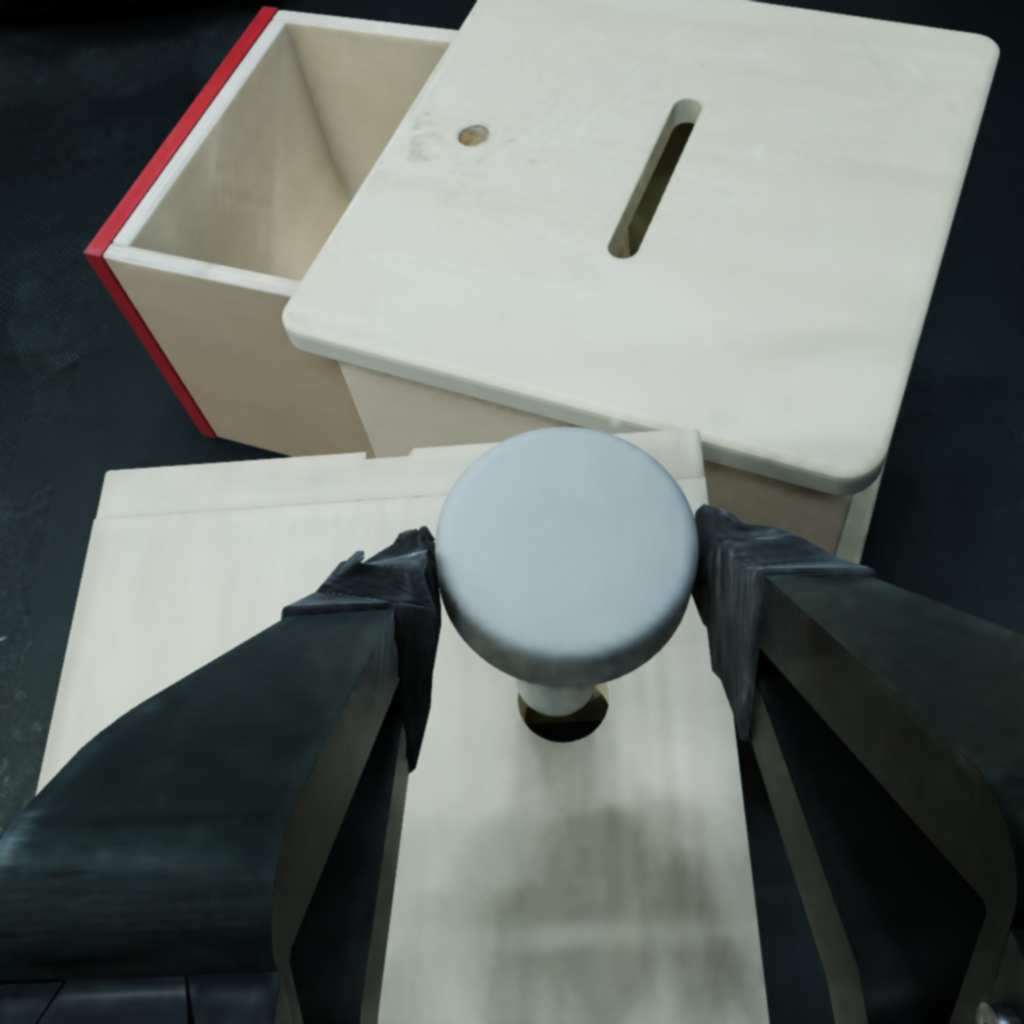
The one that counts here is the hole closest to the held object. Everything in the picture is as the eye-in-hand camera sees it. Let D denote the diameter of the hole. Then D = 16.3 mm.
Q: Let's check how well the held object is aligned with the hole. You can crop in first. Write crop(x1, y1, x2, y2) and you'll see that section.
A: crop(420, 500, 700, 780)
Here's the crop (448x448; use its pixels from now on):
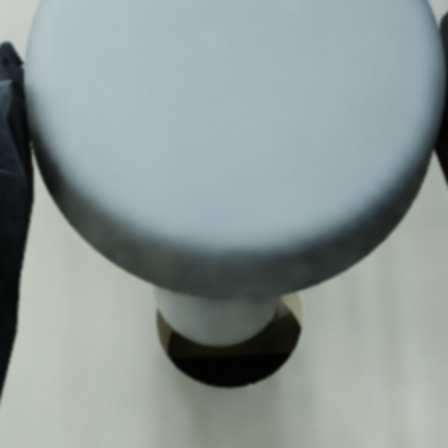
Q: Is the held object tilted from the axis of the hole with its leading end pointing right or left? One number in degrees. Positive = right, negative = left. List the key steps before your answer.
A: Leading end at (217, 285)
50 mm back along its center line: (233, 85)
If it were straight, that would be at (169, 58)
The difference has a component of 56.8 px right
At about 12.19 px/mm, that's 56.8 / 12.19 = 4.7 mm
Its back end leans asin(4.7 / 50) = 5° that way, so its leading end points left
Answer: -5
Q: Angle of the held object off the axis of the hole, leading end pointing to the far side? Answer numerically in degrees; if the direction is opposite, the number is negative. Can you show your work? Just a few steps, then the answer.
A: If it were straight, the held object would be seen about 22° from end-on
It's seen about 19° from end-on
Its back end leans 22 - 19 = 3° to the near side, so its leading end points to the far side
Answer: 3
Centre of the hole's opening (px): (229, 316)
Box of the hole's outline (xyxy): [156, 249, 302, 387]
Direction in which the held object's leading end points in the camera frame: [0.01, 0.46, 0.89]
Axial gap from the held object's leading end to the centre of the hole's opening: 10.3 mm
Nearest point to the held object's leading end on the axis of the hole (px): (222, 281)
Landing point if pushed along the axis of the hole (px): (224, 319)
